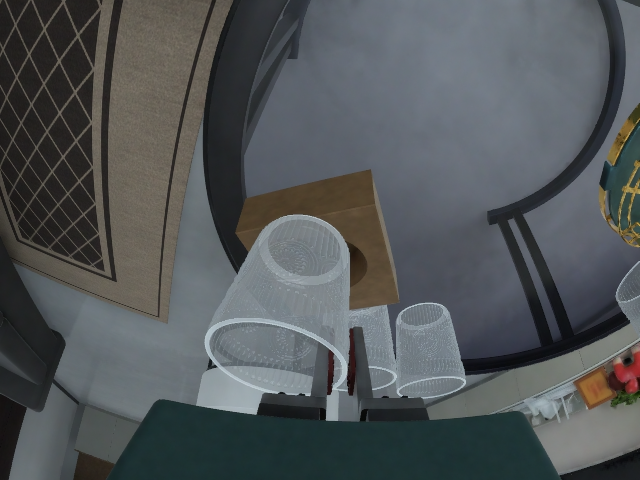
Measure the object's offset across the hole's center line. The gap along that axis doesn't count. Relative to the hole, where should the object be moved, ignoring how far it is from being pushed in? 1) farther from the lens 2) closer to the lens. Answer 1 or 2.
1

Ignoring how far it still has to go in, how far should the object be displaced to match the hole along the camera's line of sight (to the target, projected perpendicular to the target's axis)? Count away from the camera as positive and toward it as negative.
+25.9 mm

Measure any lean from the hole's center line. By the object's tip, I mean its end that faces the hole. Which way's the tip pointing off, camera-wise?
Away from the camera.

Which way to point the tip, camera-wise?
Toward the camera.

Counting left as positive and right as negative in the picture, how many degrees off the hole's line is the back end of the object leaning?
5.7°

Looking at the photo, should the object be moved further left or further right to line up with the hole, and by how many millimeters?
Further right, 14.9 mm

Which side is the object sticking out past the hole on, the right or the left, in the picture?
left

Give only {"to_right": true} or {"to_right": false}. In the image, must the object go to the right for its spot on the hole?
{"to_right": true}
